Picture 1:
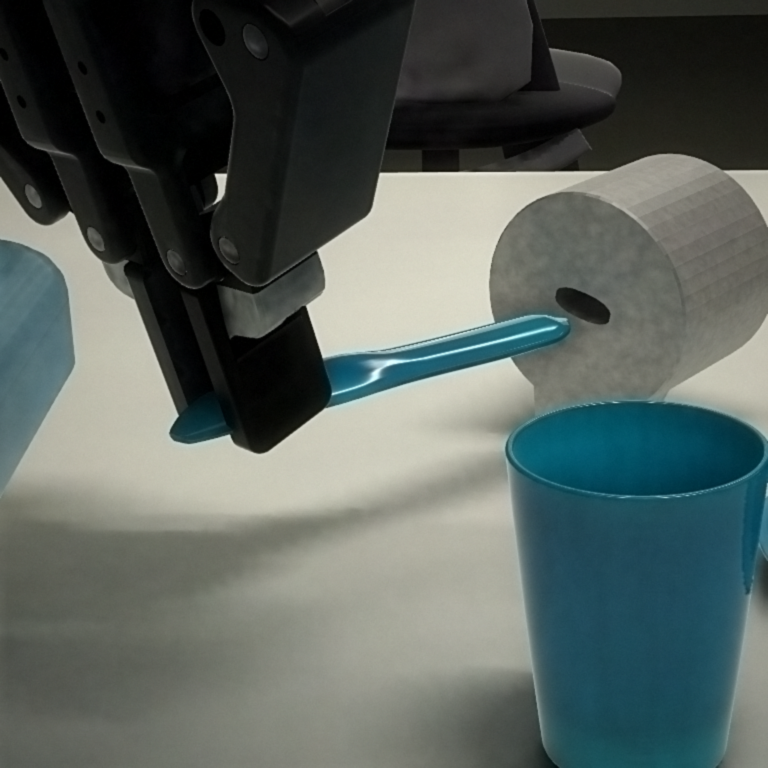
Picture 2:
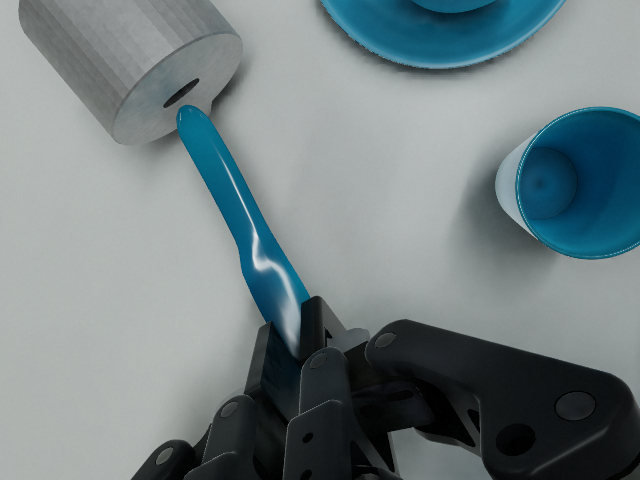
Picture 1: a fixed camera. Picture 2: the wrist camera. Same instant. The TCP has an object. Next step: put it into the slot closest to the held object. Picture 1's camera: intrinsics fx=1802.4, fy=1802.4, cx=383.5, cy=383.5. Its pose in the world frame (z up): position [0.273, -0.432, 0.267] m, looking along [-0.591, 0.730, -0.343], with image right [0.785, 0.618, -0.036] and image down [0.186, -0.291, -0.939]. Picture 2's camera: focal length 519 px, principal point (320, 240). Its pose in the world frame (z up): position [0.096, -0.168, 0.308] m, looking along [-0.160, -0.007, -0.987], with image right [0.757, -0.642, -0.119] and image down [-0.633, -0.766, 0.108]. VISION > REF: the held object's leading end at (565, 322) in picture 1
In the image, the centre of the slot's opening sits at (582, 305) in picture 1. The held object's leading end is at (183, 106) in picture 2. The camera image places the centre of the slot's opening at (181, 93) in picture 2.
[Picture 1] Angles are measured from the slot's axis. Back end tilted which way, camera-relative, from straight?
Away from the camera.

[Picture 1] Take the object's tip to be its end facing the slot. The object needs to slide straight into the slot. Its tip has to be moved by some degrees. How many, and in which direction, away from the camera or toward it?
8 degrees, away from the camera.
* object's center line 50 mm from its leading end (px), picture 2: (254, 239)

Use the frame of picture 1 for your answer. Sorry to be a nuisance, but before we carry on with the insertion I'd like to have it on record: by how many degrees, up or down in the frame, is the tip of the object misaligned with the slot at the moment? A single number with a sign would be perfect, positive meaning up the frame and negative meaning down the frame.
-8°

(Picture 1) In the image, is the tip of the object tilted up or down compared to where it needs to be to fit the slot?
down

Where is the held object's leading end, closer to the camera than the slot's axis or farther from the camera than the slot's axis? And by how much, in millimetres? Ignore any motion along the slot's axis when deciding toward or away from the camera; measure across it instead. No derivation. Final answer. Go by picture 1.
farther, 4.6 mm

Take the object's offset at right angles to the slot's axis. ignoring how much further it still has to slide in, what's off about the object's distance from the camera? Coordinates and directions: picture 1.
it's too far
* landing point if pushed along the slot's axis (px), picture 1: (570, 319)
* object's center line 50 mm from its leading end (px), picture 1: (397, 366)
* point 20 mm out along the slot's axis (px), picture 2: (221, 140)

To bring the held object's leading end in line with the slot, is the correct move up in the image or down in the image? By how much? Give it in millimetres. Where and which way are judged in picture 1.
up, 1.6 mm

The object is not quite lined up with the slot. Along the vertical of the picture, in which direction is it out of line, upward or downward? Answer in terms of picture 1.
Downward
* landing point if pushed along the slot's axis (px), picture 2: (179, 101)
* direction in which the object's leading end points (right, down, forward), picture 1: [0.76, -0.20, 0.61]

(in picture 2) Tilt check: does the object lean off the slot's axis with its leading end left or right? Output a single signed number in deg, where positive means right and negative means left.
12

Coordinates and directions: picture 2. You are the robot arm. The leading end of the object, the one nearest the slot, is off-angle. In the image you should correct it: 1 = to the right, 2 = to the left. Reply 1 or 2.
2
